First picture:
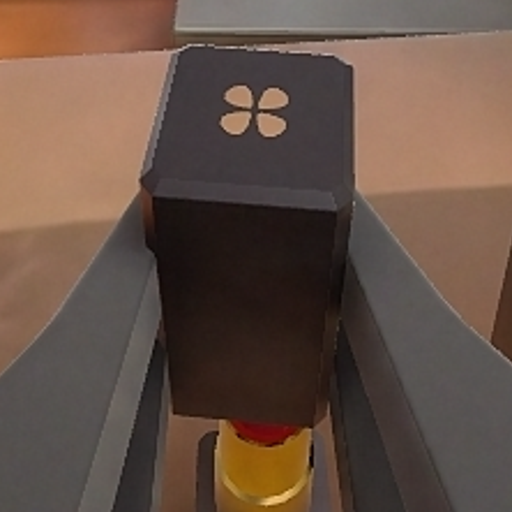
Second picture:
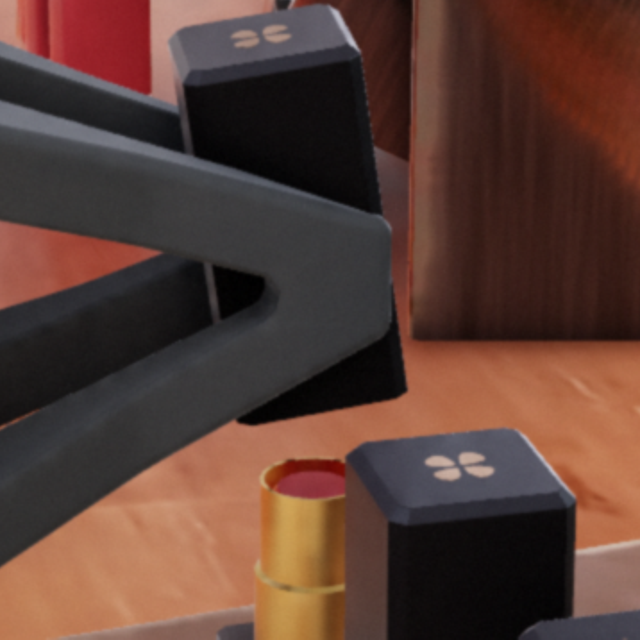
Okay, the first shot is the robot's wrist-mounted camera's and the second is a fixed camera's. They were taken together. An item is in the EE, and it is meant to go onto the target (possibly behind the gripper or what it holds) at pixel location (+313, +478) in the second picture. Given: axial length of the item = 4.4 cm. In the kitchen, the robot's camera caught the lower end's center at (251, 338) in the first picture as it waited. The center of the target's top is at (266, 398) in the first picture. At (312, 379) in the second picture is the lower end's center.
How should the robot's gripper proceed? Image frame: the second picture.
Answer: Tilt the item's upper end 8 degrees right, pivoting on its lower end. Move the item 2 mm closer to the camera. Then slide it straight on.
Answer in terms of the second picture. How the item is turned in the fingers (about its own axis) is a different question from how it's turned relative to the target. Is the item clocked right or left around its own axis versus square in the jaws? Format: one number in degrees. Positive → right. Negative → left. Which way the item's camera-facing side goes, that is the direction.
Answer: -7
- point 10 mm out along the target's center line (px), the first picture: (268, 351)
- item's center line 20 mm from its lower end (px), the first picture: (252, 249)
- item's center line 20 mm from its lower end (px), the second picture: (289, 226)
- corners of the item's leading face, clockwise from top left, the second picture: (218, 362), (382, 332), (410, 396), (238, 428)
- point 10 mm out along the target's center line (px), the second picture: (314, 402)
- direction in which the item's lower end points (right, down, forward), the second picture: [0.12, 0.93, 0.36]
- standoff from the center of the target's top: 12 mm
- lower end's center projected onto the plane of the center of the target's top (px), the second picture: (312, 470)
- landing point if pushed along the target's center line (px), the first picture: (249, 396)
